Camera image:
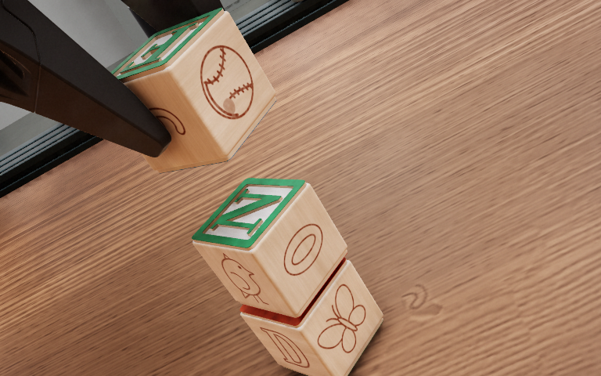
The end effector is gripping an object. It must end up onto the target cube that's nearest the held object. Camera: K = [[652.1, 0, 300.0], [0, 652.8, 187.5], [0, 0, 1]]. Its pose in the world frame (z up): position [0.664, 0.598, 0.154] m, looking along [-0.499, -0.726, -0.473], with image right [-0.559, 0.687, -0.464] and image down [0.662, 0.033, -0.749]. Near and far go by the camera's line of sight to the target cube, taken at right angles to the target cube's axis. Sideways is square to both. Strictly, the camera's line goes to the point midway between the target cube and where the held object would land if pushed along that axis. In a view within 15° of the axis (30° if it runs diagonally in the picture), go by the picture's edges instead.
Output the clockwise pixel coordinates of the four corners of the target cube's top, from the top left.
(246, 177), (307, 179), (248, 248), (189, 239)

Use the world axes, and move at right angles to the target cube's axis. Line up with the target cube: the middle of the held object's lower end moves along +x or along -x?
+x

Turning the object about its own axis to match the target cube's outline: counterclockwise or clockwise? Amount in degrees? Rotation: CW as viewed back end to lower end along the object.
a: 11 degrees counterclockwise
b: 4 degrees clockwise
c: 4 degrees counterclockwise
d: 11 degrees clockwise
d

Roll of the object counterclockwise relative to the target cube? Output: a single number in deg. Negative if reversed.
+11

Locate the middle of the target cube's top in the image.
(247, 209)

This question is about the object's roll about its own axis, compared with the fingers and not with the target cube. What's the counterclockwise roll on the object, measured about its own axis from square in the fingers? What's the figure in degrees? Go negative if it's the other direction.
+12

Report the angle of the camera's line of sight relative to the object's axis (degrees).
70

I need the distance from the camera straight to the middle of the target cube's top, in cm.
19.8 cm

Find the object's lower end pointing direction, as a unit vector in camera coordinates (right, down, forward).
[0.47, 0.75, 0.46]

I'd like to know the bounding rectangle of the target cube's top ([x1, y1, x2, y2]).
[189, 177, 307, 248]

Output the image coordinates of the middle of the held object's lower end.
(217, 136)

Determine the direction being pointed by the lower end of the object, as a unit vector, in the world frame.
[0.01, 0.01, -1.00]

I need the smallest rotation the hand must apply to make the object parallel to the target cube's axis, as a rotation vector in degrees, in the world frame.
[0, 0, 0]

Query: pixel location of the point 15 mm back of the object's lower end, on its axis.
(189, 92)

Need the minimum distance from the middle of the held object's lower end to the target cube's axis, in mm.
4.9
